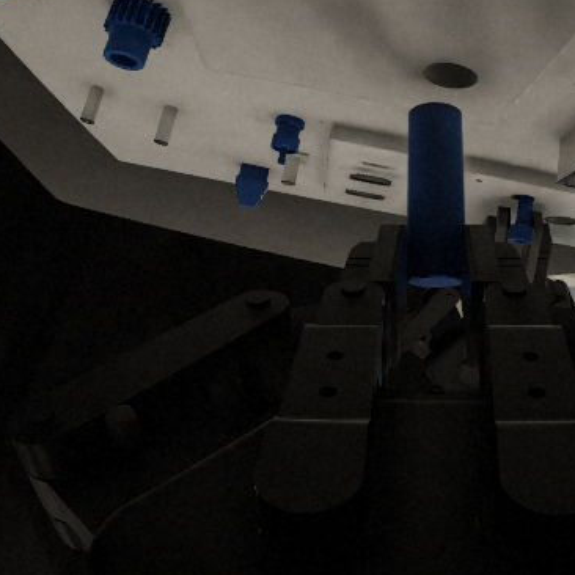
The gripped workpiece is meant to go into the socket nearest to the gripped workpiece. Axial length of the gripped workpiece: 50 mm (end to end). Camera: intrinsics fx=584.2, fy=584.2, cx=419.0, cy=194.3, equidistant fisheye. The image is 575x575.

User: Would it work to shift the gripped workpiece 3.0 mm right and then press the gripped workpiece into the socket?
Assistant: Not yet. Tilt the gripped workpiece's tail end 8 degrees left and 4 degrees farther from the camera, pivoting on its leading end. Then make that move, and slide it straight in.
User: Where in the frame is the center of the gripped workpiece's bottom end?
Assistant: [435, 113]
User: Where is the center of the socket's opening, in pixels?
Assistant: [450, 76]
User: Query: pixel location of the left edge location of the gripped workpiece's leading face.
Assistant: [407, 113]
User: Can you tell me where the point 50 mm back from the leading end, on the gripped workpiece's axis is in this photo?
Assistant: [435, 281]
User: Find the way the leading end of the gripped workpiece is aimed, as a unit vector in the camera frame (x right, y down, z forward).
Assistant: [0.00, -0.95, 0.31]
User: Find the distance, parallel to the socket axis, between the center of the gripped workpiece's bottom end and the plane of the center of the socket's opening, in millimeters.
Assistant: 12.8 mm
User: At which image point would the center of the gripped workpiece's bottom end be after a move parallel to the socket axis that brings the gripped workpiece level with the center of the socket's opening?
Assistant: [440, 75]
